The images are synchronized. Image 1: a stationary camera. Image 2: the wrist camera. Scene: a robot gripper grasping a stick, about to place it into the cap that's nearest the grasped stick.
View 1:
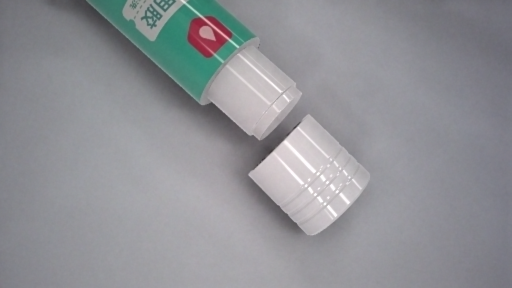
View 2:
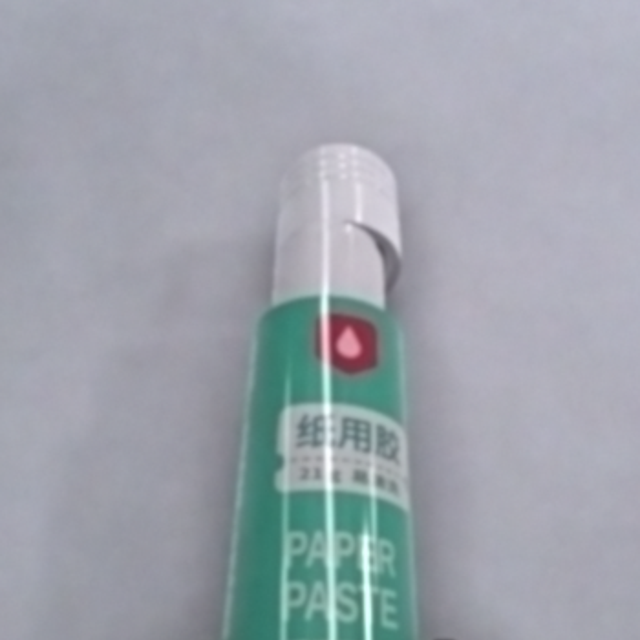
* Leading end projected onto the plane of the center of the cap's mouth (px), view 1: [293, 129]

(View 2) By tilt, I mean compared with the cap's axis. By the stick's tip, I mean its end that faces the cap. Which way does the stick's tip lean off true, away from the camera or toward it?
Toward

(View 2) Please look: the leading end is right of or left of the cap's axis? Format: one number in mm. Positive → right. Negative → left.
-1.7
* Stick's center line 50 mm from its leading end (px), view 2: [323, 520]
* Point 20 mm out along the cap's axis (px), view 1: [229, 96]

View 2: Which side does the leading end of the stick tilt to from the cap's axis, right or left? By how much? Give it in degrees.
0°
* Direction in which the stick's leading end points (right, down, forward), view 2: [0.02, -0.80, 0.60]
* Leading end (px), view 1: [281, 117]
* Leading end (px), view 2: [329, 252]
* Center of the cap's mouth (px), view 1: [278, 144]
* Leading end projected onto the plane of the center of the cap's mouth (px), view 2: [329, 234]

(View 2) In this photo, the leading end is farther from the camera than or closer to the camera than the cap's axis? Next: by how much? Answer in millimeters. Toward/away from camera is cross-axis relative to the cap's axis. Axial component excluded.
Closer, 9.0 mm
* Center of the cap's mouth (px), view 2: [338, 269]

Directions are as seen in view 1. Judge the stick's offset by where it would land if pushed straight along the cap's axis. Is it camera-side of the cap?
Yes.

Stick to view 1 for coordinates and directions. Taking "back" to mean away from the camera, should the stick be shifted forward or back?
back

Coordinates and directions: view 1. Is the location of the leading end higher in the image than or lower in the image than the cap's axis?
Higher
